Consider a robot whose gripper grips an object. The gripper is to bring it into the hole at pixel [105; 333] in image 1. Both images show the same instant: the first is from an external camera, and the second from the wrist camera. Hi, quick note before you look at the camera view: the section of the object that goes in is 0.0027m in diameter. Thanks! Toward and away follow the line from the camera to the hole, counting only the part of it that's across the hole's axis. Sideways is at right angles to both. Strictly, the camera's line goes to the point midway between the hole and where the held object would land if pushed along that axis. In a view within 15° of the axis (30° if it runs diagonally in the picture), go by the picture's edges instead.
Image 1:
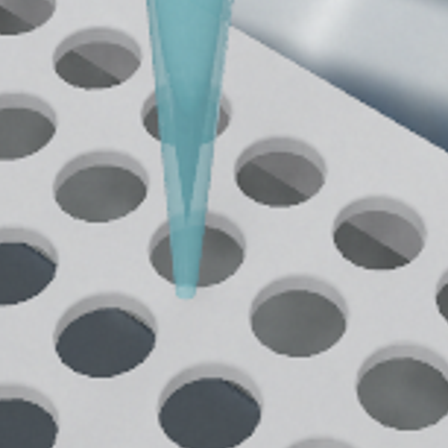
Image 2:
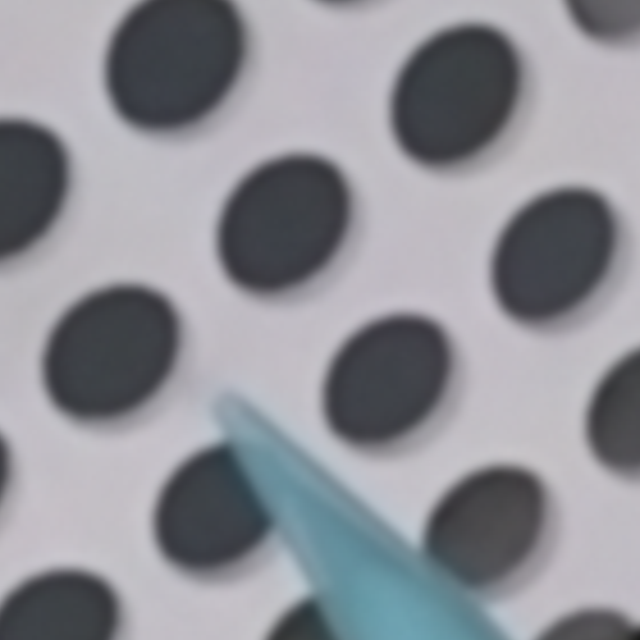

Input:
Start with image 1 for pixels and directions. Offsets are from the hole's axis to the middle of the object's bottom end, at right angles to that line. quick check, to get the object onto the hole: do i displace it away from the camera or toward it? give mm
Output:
toward the camera, 2.3 mm
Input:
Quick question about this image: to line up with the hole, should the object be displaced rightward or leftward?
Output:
It should be displaced leftward.
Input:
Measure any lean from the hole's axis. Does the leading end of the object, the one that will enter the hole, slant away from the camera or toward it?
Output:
toward
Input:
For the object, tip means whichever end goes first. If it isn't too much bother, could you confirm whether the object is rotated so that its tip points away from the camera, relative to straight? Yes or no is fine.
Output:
No
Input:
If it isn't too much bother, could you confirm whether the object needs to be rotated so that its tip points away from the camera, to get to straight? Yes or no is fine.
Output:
Yes
